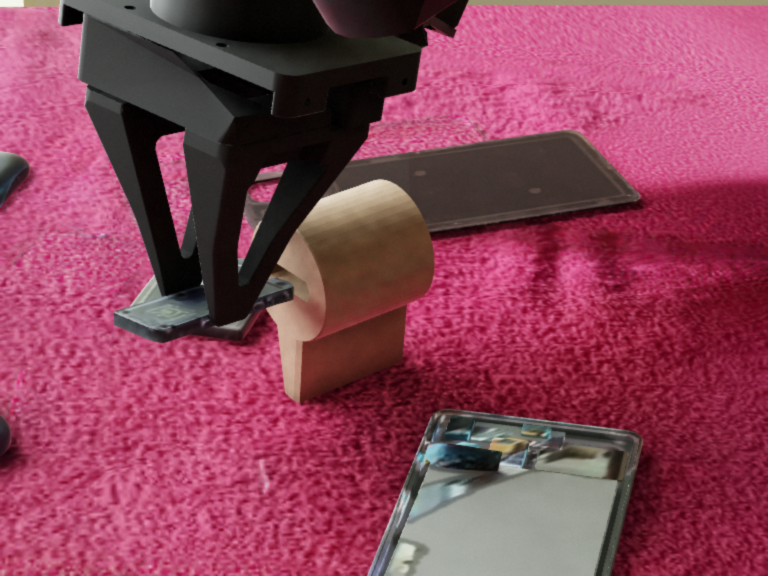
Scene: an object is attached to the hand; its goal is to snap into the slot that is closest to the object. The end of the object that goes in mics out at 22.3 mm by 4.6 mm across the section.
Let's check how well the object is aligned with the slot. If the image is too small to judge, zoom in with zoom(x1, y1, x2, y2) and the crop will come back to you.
zoom(40, 170, 330, 460)
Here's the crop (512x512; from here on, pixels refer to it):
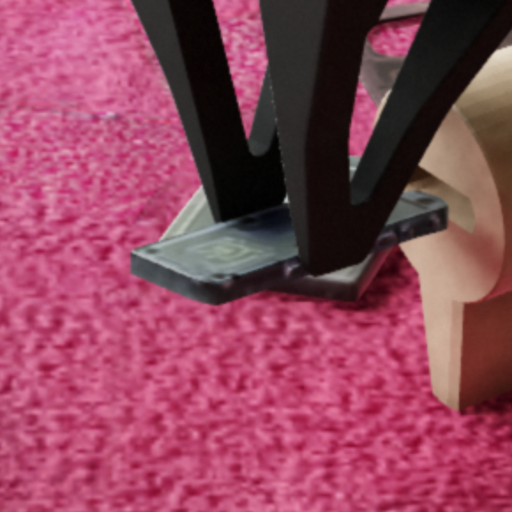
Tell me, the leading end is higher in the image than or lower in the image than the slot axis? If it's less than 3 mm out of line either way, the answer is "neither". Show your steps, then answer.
Leading end at (417, 199), slot at (436, 194)
Gap along the axis ≈ 4.2 mm
Pushed straight in, it lands at (435, 192)
Its miss has a component of 1.8 px toward the top of the picture
Scale that way ≈ 5.13 px/mm
Offset = 1.8 / 5.13 = 0.4 mm
So: neither
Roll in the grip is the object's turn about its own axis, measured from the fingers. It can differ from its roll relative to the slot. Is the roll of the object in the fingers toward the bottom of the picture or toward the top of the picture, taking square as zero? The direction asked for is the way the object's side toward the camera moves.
up
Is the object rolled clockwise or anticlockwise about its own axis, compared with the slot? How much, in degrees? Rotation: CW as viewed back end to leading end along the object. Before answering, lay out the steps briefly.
Across its leading end, its midline runs from (417, 210) to (418, 188)
Matched to the slot, that would run from (416, 210) to (419, 188)
So it's rolled about 2° anticlockwise
So: 2° anticlockwise
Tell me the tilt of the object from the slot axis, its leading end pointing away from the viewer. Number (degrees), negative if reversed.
+15
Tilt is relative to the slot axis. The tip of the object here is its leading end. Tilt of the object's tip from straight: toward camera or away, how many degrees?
Away, 15°
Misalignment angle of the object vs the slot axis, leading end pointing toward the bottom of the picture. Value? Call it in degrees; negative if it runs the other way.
+1
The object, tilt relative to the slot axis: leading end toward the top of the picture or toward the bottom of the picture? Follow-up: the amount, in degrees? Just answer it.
1° down
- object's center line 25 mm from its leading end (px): (328, 228)
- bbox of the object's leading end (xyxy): [383, 174, 453, 223]
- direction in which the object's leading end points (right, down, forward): [0.64, -0.22, 0.73]
